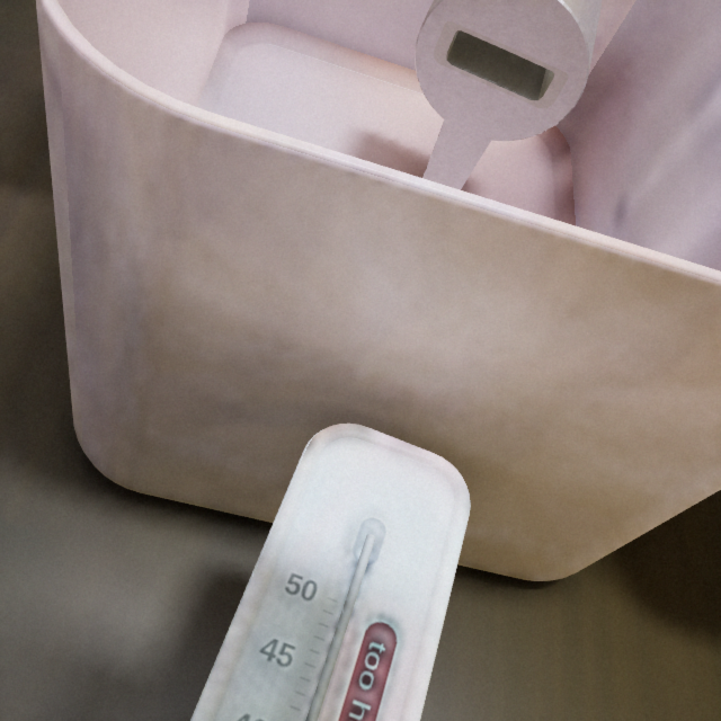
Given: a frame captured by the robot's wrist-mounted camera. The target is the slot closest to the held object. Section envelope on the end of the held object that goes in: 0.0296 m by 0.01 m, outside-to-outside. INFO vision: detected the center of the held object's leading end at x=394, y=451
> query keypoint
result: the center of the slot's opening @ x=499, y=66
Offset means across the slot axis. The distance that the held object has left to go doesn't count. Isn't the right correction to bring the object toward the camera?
No
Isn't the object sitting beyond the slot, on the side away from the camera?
No
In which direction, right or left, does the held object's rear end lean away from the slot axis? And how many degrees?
Left, 1°
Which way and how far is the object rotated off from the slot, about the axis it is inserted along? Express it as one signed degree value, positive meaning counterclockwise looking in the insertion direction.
+3°
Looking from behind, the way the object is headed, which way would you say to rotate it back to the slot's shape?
Clockwise.
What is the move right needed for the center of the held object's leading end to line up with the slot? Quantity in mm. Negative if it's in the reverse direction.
-3.8
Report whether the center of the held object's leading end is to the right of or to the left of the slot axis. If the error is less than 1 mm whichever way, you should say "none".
Right
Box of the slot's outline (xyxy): [443, 28, 556, 103]
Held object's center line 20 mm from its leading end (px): x=361, y=550
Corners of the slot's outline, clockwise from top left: x=457, y=28, x=556, y=72, x=539, y=103, x=443, y=61
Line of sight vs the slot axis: 30°
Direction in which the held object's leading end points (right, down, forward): [0.29, -0.73, 0.62]
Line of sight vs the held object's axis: 57°
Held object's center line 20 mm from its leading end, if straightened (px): x=363, y=552
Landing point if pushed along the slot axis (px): x=514, y=63
